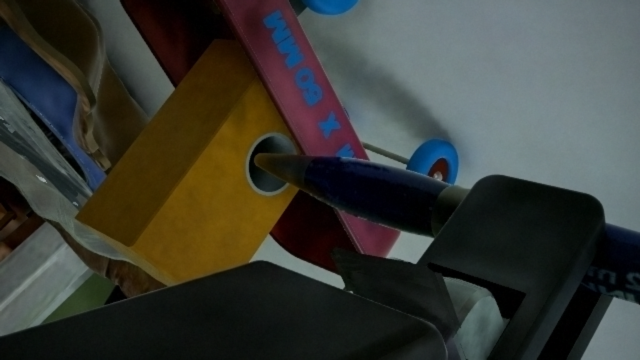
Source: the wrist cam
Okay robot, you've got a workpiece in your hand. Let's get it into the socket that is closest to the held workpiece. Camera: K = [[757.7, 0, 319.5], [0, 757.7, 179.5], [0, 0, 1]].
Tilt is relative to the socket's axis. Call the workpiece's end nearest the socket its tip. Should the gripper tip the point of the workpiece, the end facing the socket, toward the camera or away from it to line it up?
Away from it
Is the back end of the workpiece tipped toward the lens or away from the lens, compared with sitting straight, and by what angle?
Away from the lens, 7.8°
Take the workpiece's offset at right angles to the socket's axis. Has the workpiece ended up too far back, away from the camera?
No
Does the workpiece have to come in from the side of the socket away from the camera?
No
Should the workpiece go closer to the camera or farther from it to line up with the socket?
Farther
